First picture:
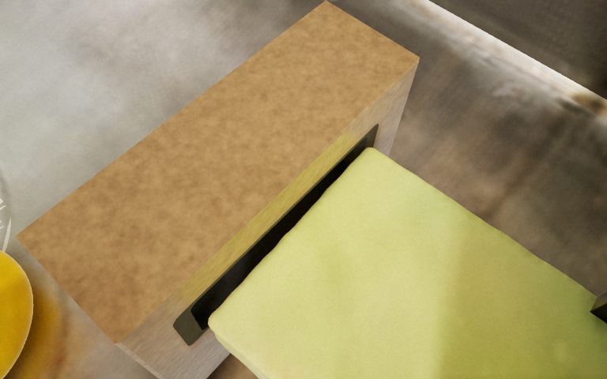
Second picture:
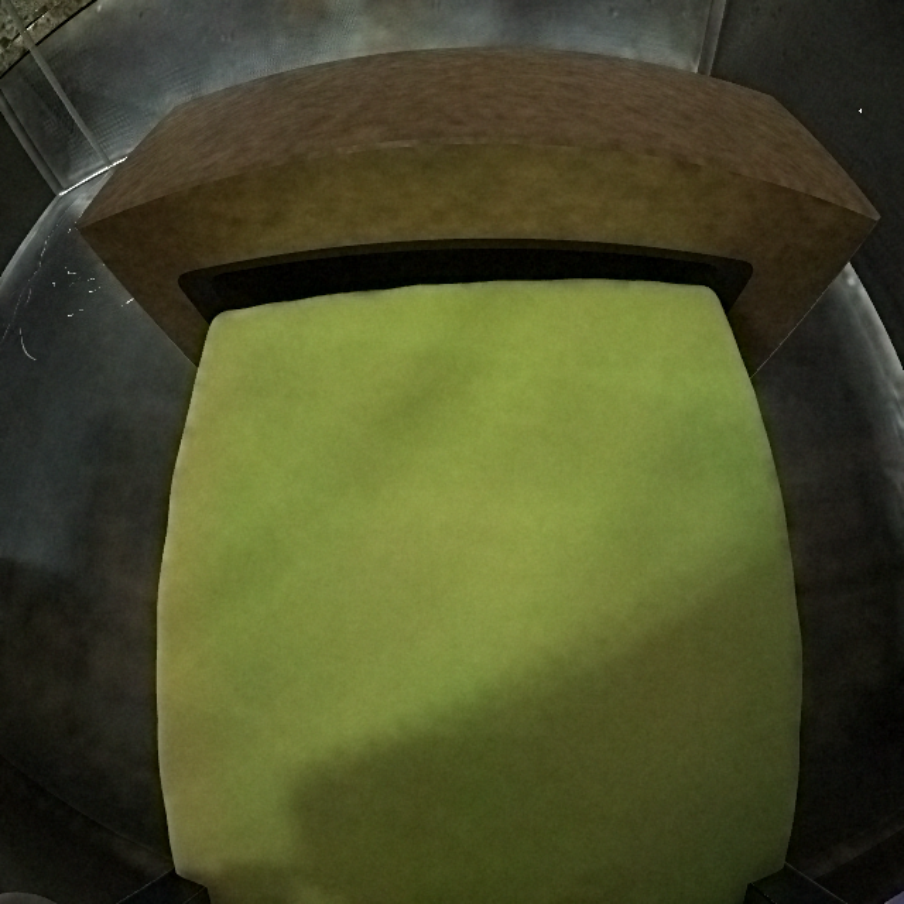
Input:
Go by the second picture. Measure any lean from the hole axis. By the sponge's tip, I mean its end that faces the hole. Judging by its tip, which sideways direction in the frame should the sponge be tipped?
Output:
Right
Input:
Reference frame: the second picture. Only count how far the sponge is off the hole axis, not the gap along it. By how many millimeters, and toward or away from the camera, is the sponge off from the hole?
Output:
1.6 mm away from the camera.
